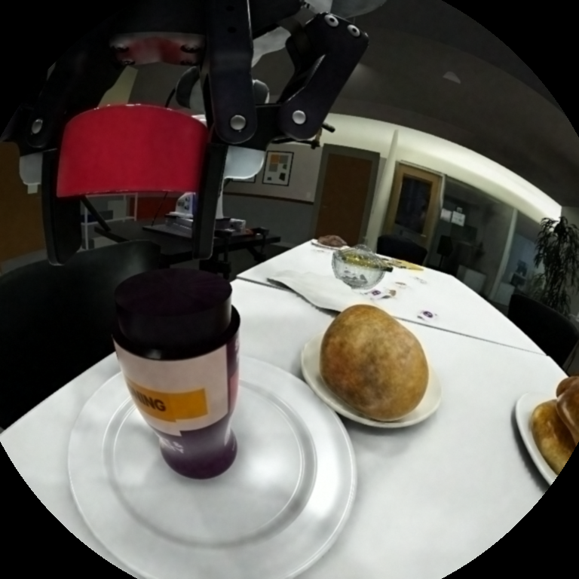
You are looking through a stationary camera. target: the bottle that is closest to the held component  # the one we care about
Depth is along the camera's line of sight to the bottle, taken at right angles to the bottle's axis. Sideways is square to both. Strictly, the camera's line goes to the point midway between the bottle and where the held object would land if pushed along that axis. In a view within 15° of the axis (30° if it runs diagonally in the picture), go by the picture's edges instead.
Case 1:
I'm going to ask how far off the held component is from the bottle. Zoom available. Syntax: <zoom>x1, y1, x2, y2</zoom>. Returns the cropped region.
<zoom>0, 70, 330, 400</zoom>
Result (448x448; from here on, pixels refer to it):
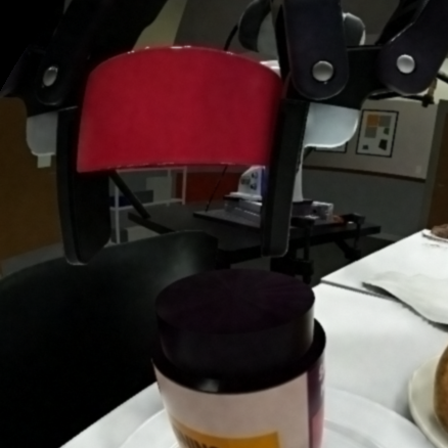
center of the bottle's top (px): [234, 293]
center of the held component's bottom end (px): [174, 165]
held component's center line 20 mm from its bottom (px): [184, 85]
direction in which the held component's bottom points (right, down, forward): [-0.16, 0.92, 0.36]
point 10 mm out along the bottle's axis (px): [233, 255]
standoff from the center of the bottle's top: 31.6 mm
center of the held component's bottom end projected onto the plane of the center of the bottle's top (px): [175, 288]

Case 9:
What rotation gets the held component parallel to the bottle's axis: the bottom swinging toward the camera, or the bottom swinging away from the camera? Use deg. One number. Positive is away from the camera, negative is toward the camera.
0

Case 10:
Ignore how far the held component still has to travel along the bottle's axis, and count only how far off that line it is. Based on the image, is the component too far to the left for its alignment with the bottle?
Yes

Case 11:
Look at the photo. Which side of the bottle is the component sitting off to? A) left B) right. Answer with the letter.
A
